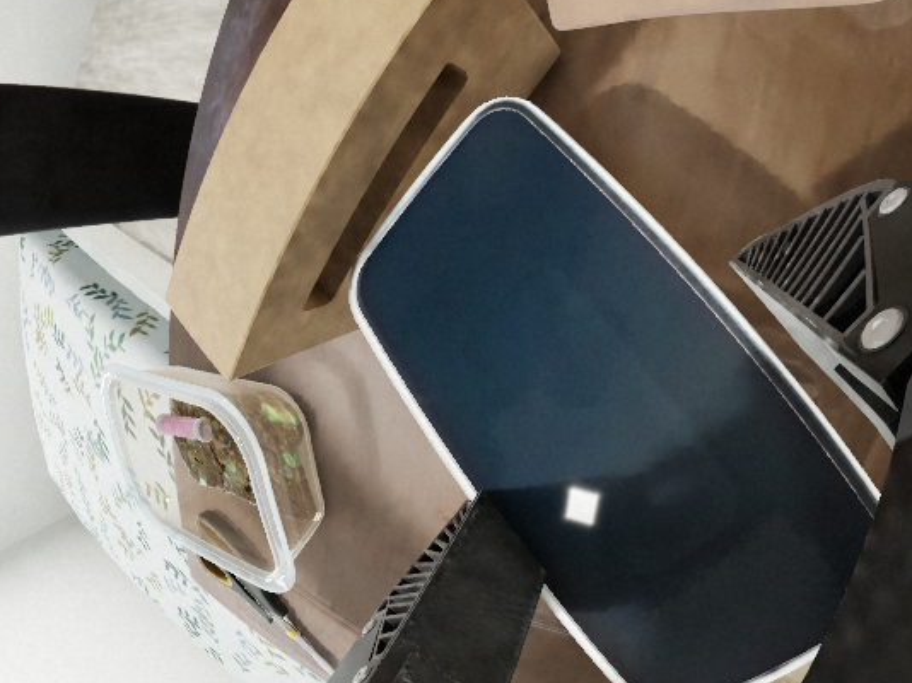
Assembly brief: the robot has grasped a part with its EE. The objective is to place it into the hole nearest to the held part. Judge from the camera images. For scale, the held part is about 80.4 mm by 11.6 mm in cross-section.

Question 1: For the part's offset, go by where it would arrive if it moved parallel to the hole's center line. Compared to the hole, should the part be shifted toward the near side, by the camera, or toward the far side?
Toward the near side, 6 mm.
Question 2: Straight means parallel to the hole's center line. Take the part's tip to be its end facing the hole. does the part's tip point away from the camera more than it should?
yes
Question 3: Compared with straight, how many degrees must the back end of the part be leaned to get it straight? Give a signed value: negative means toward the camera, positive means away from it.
+13.6°
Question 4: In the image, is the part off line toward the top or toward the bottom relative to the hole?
Toward the top
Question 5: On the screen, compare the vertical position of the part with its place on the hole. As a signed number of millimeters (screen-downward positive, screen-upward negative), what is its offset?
-9 mm
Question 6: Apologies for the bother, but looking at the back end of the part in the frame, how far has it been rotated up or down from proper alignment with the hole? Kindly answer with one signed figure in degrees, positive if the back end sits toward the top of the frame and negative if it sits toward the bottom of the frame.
-11.3°
